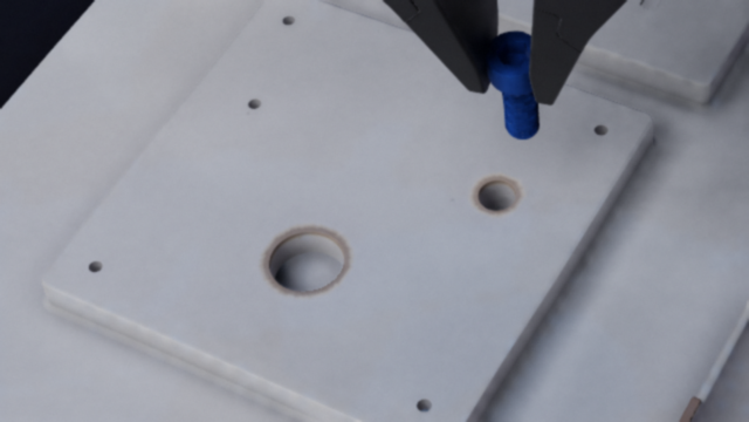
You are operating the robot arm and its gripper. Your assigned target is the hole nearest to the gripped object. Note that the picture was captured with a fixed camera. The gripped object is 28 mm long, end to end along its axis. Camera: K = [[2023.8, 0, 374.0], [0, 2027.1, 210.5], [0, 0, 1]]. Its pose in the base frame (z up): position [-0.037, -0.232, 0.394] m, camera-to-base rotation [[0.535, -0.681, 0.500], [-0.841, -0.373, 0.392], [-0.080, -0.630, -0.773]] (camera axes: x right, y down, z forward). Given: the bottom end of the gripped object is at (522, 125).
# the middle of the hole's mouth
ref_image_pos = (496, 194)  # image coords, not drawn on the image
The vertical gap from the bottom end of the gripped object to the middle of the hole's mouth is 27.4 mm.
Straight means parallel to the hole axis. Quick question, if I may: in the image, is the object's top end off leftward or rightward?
It is off 2.8° leftward.
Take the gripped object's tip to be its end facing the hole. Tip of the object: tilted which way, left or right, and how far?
2.8° to the right
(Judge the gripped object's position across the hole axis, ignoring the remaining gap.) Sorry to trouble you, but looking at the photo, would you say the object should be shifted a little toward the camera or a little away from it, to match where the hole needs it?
away
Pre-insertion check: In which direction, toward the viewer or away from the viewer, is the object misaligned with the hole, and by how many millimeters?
Toward the viewer, 2.3 mm
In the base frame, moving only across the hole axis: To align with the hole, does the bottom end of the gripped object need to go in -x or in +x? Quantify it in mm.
1.6 mm -x
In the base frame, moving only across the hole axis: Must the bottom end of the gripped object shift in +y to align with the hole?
yes
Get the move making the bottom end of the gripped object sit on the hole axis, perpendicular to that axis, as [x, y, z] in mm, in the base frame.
[-1.6, 6.9, 0.0]
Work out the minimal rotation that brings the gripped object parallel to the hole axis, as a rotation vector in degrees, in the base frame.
[-1, 7, 0]
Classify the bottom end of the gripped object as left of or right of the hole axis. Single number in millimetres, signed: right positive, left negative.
6.7
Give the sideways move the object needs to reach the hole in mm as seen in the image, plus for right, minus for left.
-6.7 mm
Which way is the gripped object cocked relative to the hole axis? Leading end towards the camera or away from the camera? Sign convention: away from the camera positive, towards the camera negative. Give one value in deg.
6.1
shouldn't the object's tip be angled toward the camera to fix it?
yes
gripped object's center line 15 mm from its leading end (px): (517, 87)
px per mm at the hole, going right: 4.1
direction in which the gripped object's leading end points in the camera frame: [0.13, 0.54, 0.83]
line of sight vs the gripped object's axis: 35.4°
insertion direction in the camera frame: [0.08, 0.63, 0.77]
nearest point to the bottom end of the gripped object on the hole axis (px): (492, 119)
